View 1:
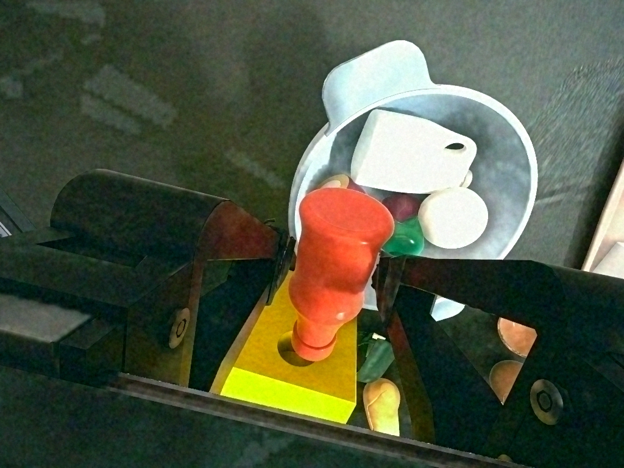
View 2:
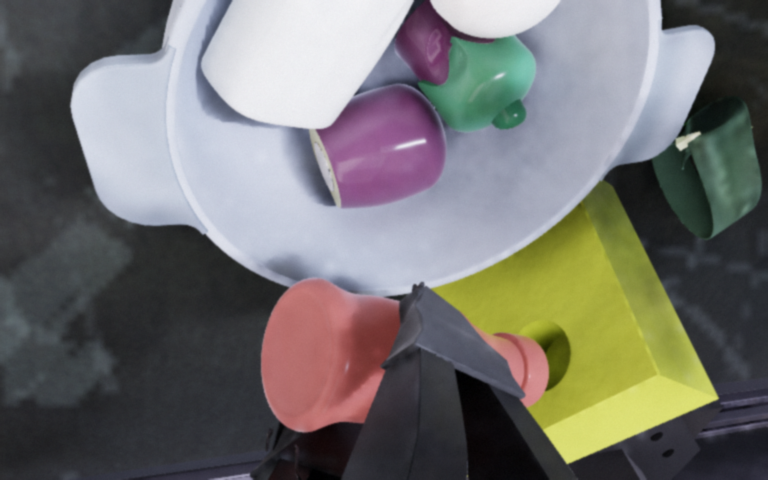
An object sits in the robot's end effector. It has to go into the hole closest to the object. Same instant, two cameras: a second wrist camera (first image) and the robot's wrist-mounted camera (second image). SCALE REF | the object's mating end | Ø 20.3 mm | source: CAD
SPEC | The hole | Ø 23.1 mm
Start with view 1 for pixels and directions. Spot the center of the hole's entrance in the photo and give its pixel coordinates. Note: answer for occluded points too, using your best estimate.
(298, 347)
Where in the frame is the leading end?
(312, 342)
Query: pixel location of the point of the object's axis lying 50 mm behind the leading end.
(333, 264)
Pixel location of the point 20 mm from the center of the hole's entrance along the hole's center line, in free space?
(306, 321)
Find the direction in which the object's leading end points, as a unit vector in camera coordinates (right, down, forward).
[-0.16, 0.80, 0.58]
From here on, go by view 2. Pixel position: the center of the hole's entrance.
(538, 355)
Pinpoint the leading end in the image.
(520, 371)
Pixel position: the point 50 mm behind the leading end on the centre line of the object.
(386, 359)
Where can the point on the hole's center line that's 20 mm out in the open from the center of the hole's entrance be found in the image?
(498, 341)
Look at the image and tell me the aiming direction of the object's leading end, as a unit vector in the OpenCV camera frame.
[0.76, 0.18, 0.62]
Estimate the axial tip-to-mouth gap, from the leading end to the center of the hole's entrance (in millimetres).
20.1 mm
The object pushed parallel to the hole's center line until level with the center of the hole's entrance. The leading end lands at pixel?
(562, 384)
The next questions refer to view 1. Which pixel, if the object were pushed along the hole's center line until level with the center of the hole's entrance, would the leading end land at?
(302, 368)
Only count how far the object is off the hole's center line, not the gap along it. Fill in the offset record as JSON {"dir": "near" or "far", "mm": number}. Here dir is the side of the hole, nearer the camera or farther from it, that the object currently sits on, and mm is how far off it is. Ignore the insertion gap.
{"dir": "near", "mm": 11.5}
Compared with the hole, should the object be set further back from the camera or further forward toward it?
Further back
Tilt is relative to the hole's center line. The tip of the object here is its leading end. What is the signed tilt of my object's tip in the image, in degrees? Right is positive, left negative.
3°
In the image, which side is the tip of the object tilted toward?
Right
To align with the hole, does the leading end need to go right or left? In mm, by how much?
left, 5.7 mm
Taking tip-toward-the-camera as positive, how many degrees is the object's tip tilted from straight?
-8 degrees
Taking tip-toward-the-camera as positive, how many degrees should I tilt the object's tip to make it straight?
8 degrees
